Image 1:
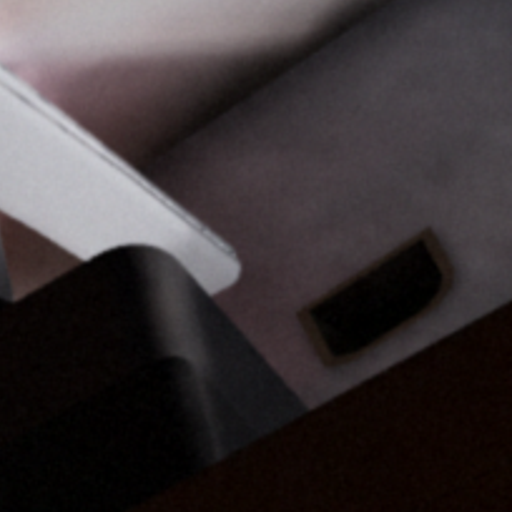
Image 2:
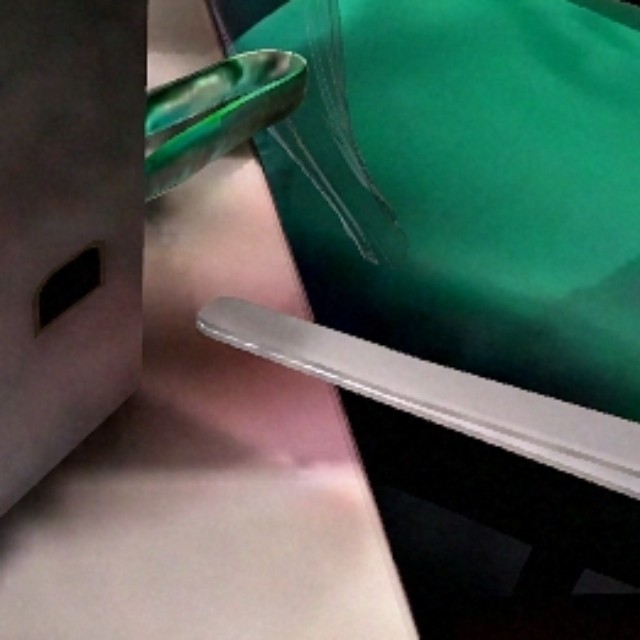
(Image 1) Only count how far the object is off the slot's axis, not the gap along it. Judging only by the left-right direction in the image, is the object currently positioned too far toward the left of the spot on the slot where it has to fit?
Yes
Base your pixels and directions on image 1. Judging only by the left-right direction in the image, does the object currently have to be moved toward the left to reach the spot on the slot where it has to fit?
No
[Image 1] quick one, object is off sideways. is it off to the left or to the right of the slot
to the left
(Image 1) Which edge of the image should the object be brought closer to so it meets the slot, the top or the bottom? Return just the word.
top
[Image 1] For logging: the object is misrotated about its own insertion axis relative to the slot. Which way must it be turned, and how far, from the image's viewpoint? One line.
counterclockwise 6 degrees
